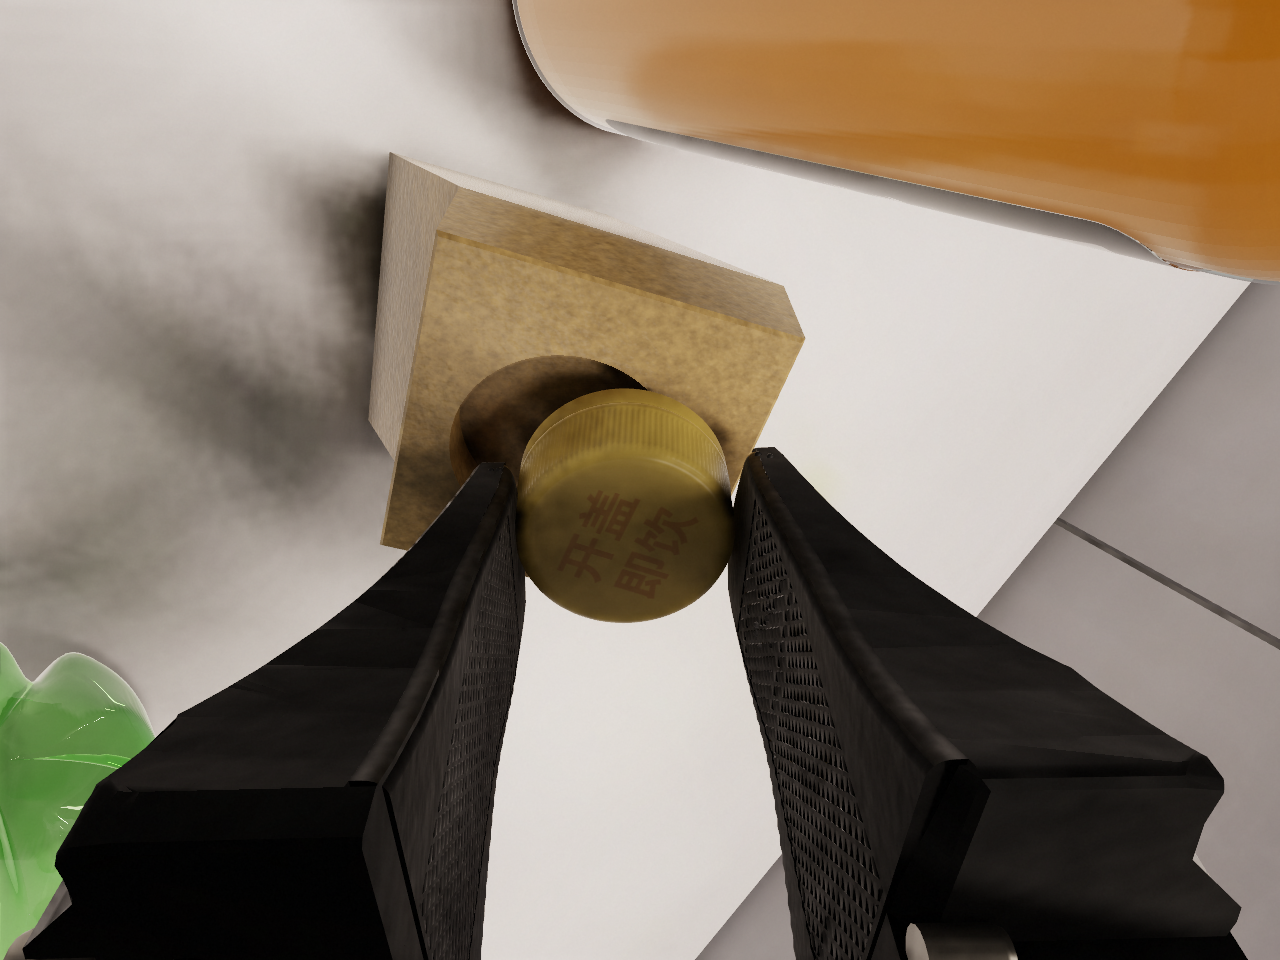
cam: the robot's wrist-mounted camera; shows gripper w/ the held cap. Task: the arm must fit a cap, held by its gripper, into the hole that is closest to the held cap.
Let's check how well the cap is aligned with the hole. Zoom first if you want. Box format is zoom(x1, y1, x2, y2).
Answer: zoom(330, 110, 870, 650)
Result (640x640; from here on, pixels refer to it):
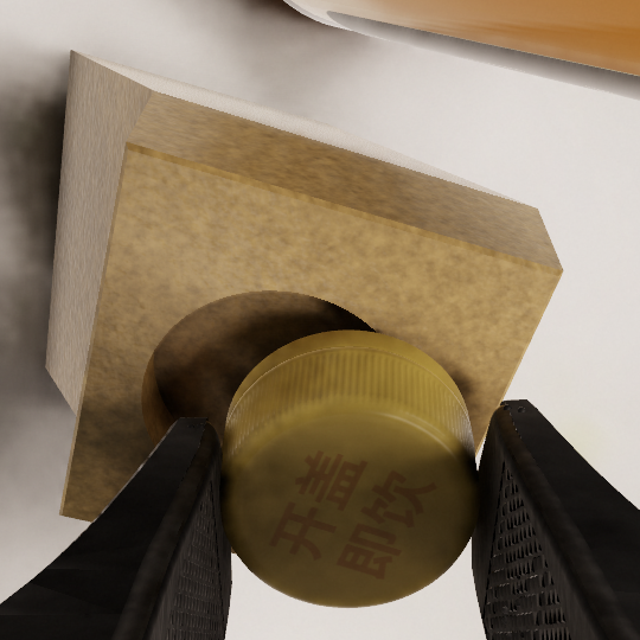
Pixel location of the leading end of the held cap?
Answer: [348, 437]
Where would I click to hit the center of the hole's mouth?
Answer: [276, 411]
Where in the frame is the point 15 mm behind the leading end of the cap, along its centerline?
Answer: [350, 508]
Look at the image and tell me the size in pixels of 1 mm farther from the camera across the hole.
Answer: 6.4
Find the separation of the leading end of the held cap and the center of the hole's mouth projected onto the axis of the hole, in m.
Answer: 0.0038 m
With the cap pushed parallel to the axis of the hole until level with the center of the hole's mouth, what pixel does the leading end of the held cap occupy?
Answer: [348, 421]
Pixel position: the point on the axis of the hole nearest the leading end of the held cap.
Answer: [274, 427]
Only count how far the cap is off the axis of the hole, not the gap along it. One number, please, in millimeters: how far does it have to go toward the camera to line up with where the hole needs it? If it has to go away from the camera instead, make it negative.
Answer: +1.0 mm
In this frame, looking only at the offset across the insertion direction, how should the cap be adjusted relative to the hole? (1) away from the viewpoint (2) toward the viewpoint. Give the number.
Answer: 2
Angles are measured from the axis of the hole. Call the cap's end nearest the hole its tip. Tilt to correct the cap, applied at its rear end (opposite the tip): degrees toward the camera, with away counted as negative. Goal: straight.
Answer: -2°
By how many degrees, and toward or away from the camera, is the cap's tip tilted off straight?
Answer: 2 degrees, away from the camera.
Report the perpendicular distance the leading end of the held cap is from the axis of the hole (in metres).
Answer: 0.0095 m
